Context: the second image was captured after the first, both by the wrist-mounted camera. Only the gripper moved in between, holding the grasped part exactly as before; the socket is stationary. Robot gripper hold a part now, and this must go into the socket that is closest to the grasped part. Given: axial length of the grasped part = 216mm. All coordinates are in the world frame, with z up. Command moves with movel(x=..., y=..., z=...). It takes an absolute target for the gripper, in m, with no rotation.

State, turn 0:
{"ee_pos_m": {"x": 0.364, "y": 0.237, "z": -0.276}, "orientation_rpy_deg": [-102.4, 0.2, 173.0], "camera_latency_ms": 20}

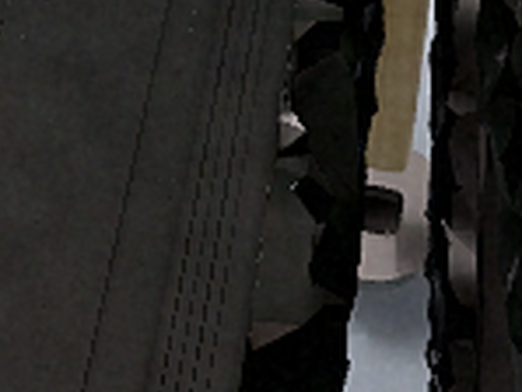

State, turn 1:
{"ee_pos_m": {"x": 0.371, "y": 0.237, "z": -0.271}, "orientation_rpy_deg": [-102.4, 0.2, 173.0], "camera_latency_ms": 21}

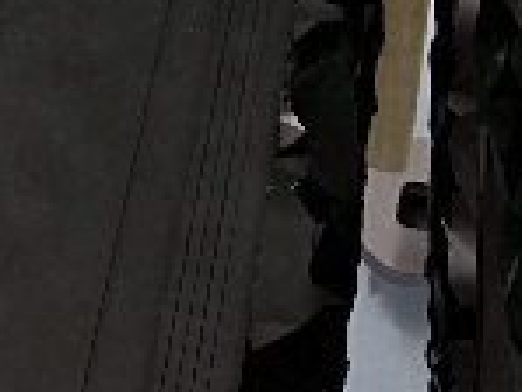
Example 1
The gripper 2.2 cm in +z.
movel(x=0.371, y=0.237, z=-0.249)
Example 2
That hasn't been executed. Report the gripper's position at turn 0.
{"x": 0.364, "y": 0.237, "z": -0.276}
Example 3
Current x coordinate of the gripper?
0.371
